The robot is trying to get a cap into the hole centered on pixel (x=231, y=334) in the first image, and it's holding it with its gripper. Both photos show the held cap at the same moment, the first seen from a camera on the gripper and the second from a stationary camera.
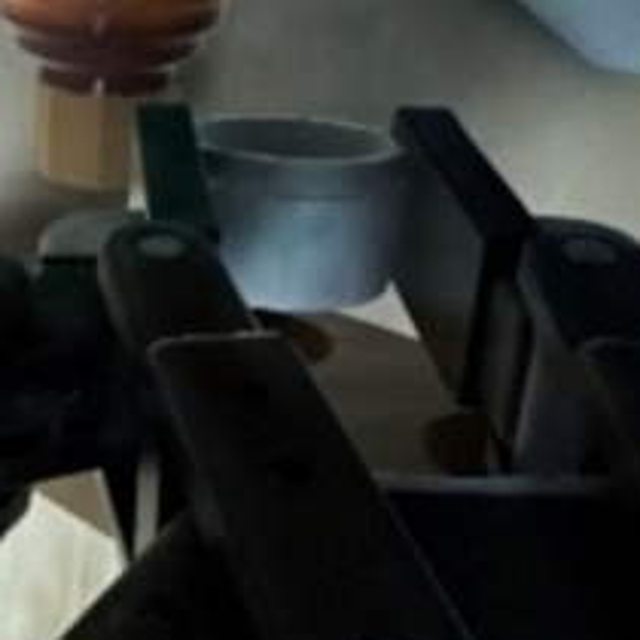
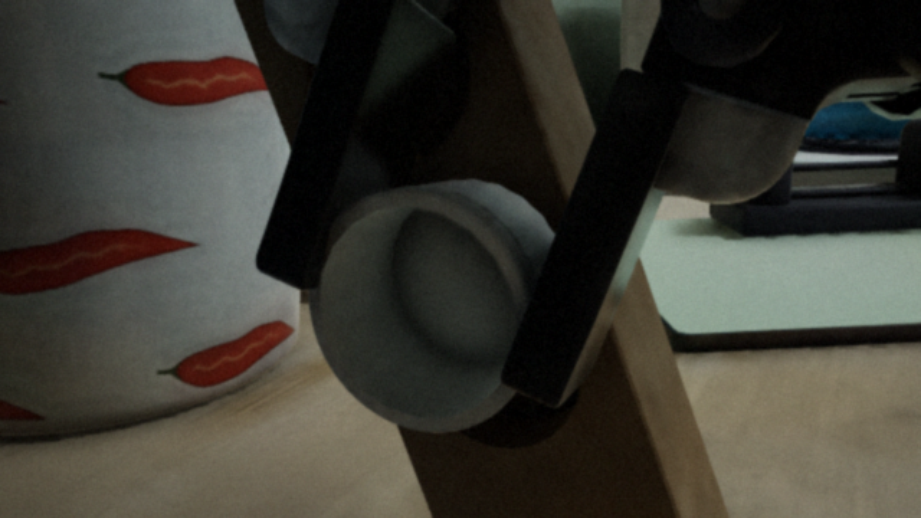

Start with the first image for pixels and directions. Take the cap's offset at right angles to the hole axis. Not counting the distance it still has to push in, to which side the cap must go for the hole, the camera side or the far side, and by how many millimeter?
To the far side, 19 mm.
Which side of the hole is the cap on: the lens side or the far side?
the lens side
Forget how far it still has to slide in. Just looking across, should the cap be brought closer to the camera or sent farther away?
farther away
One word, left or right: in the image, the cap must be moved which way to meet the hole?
left
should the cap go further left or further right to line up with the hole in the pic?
further left
